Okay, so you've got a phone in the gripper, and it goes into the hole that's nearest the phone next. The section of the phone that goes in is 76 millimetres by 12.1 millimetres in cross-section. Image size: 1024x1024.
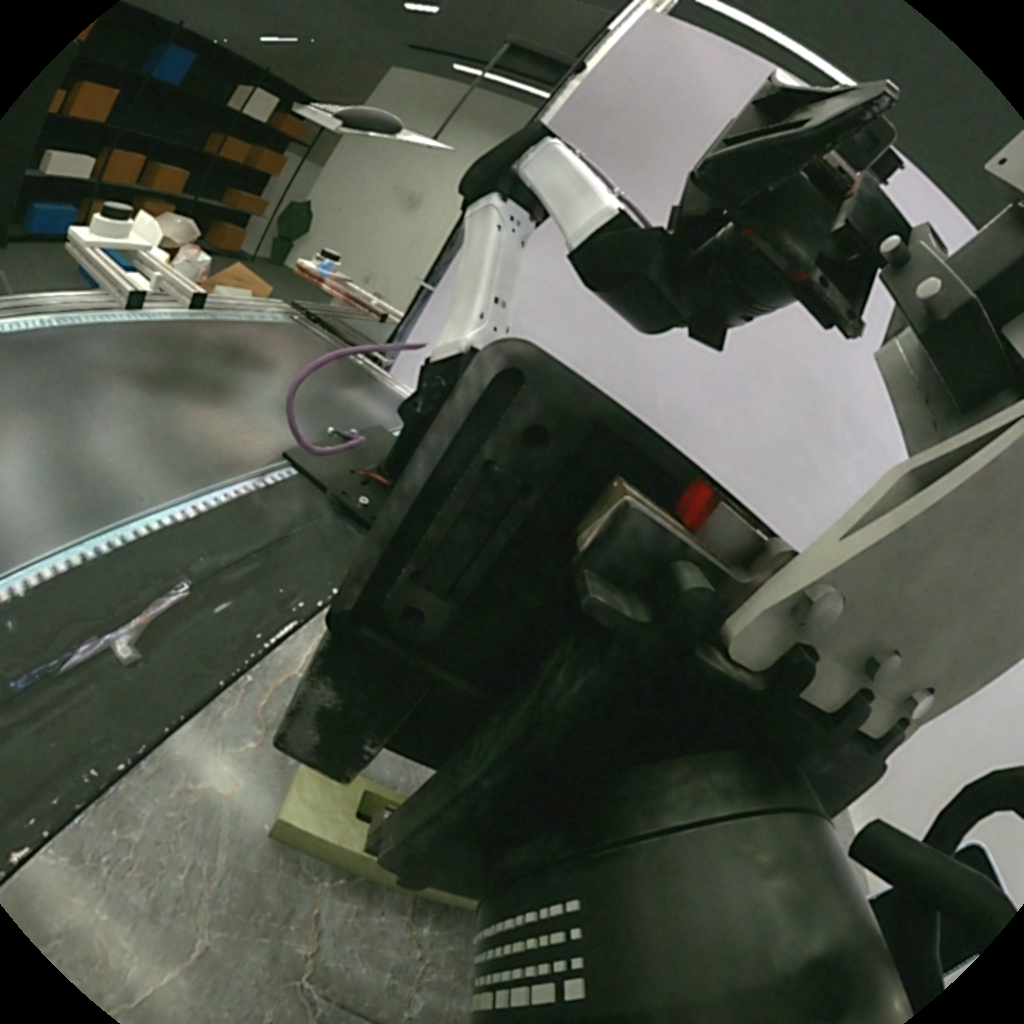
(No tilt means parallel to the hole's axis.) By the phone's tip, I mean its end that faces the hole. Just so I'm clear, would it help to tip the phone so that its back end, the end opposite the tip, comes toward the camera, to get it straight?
Yes
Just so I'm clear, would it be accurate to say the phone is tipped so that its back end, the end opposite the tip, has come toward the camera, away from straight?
No
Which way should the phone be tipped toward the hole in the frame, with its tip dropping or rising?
rising
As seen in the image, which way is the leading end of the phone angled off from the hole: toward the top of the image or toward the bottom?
bottom
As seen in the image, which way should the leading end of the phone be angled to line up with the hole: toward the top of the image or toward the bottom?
top
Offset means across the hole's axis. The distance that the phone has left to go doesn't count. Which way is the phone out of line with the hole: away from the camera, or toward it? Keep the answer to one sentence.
It is out of line away from the camera.
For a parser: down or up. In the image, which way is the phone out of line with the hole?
up
